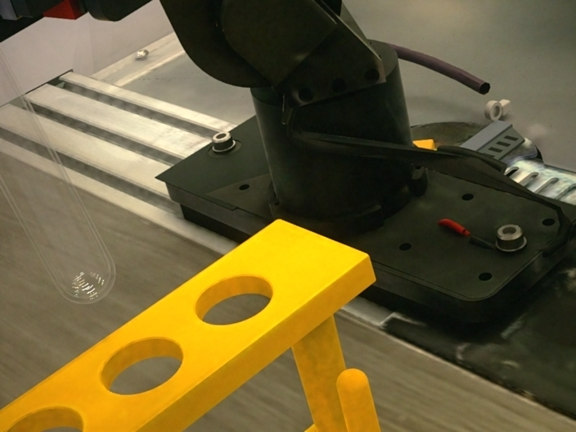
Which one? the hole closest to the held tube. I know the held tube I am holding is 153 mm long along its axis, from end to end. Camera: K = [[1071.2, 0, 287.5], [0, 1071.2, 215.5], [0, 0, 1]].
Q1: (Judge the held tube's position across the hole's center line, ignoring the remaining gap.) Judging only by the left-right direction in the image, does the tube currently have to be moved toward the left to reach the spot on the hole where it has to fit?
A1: No

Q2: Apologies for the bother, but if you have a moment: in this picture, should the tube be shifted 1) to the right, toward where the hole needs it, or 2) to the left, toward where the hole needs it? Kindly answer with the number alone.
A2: 1

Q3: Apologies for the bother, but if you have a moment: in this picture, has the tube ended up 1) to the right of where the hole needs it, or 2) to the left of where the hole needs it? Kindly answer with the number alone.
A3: 2

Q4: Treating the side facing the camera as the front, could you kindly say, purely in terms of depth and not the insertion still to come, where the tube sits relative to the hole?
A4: In front of it

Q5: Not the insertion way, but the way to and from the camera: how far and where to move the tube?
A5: 1.2 mm farther from the camera

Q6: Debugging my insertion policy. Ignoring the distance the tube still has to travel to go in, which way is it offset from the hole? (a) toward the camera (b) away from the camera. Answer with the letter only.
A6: a

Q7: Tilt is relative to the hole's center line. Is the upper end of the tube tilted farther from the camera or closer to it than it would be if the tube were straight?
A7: farther

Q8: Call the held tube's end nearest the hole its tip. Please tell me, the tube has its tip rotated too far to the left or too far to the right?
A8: Too far to the right.
